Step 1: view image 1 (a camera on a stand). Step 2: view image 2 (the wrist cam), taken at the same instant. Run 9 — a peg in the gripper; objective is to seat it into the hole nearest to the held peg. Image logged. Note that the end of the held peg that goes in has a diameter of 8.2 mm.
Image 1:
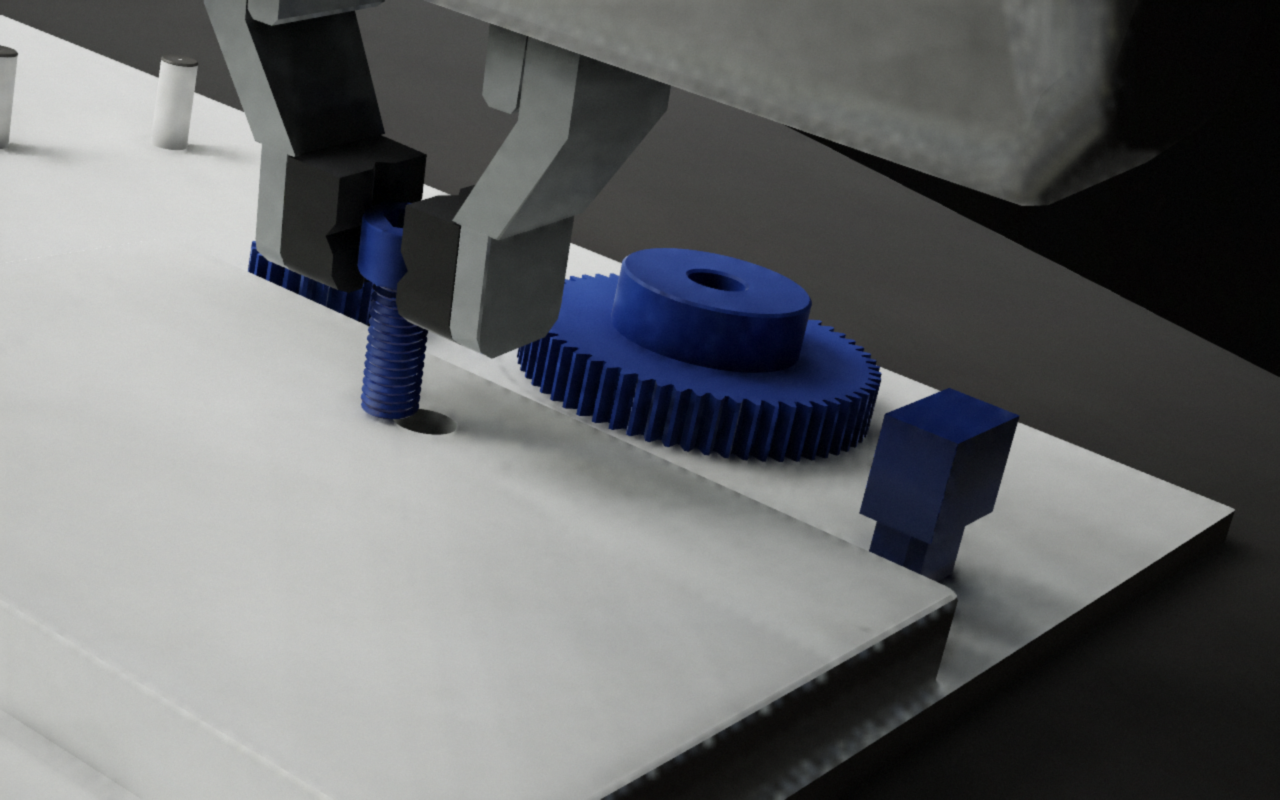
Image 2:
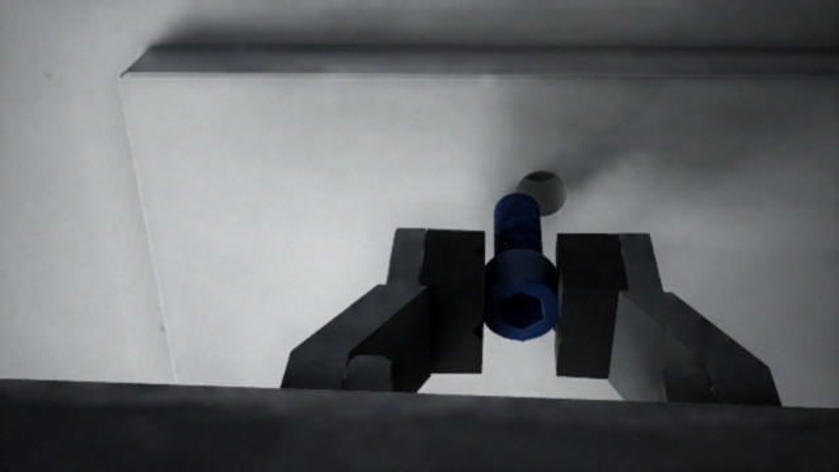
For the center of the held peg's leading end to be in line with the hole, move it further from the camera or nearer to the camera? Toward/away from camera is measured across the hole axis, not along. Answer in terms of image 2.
nearer

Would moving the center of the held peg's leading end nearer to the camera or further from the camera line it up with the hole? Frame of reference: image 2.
nearer

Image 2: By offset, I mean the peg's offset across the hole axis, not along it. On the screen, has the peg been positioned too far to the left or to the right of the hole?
It has been positioned too far to the left.

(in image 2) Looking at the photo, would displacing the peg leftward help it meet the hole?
No

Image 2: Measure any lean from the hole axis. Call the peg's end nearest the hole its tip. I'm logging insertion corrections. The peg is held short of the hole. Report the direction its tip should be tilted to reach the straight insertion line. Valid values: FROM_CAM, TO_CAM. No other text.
FROM_CAM

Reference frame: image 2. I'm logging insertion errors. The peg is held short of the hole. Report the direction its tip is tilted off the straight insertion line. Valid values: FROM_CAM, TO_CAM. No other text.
TO_CAM
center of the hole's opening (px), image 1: (424, 420)
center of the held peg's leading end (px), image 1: (389, 406)
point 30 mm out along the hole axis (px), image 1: (461, 218)
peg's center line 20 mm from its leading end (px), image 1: (404, 275)
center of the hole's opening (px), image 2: (541, 194)
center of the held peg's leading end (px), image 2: (516, 210)
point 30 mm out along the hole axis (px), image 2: (548, 283)
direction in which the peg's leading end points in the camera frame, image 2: [0.06, -0.58, 0.81]
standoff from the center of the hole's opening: 1.1 mm
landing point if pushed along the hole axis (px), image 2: (516, 207)
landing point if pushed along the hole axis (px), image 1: (388, 413)

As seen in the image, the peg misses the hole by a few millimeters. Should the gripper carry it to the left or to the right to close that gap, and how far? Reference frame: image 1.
To the right, 5.2 mm

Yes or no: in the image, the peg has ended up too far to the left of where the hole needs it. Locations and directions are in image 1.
Yes
